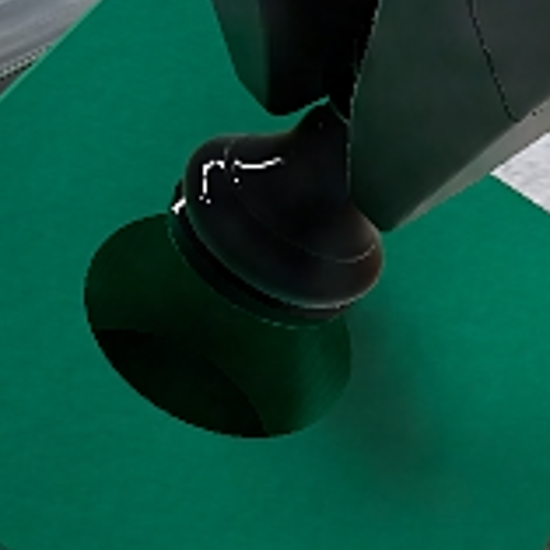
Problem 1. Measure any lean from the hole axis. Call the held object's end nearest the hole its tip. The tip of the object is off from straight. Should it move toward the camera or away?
away

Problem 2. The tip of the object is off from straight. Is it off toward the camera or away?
toward

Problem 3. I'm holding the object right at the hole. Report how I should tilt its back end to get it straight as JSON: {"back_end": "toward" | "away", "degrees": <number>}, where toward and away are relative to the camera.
{"back_end": "toward", "degrees": 13}

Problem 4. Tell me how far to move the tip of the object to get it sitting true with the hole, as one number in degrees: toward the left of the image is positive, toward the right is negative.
-4°

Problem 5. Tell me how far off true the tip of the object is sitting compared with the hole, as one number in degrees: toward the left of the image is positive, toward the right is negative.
4°

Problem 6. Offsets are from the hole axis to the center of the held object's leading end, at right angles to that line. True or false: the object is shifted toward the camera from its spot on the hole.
False

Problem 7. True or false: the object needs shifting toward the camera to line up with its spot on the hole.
True

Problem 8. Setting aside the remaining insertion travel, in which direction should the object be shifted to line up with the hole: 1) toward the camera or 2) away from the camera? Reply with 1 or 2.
1
